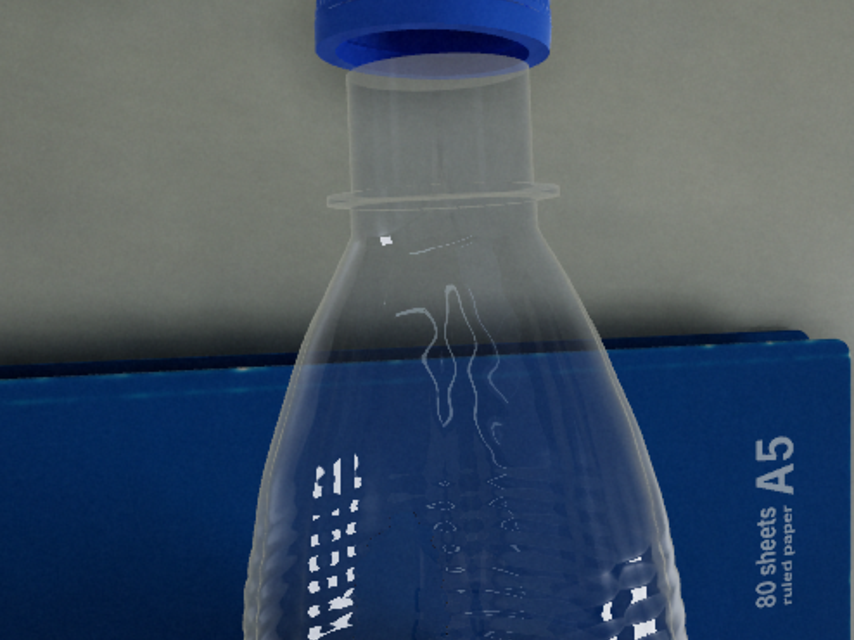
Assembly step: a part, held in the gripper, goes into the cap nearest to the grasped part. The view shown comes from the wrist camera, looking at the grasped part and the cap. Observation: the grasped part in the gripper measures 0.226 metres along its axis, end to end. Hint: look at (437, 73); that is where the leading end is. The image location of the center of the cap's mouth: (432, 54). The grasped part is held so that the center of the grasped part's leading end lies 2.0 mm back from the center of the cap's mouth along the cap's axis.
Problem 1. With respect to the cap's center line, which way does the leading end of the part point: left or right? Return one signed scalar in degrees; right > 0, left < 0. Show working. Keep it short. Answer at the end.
Leading end at (437, 73)
50 mm back along its center line: (453, 434)
If it were straight, that would be at (431, 436)
The difference has a component of 22.4 px right
At about 7.2 px/mm, that's 22.4 / 7.2 = 3.1 mm
Its back end leans asin(3.1 / 50) = 4° that way, so its leading end points left
Answer: -4

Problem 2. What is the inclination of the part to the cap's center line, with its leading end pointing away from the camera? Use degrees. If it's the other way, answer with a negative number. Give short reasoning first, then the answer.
Leading end at (437, 73)
50 mm back along its center line: (453, 434)
If it were straight, that would be at (431, 436)
The difference has a component of 1.1 px farther from the camera
At about 1.35 px/mm, that's 1.1 / 1.35 = 0.8 mm
Its back end leans asin(0.8 / 50) = 1° that way, so its leading end points closer to the camera
Answer: -1

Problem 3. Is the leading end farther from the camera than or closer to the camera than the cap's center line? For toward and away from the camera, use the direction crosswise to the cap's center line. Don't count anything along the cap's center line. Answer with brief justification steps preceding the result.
Leading end at (437, 73), cap at (432, 54)
Gap along the axis ≈ 2.0 mm
Pushed straight in, it lands at (437, 59)
Its miss has a component of 4.4 px farther from the camera
Scale that way ≈ 1.73 px/mm
Offset = 4.4 / 1.73 = 2.5 mm
Answer: Farther

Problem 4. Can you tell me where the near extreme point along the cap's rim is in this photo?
(432, 28)

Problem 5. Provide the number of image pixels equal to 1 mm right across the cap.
7.4

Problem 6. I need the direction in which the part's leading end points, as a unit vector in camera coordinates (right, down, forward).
[-0.05, -1.00, -0.03]

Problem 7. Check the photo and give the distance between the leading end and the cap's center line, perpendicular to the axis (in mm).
2.7 mm
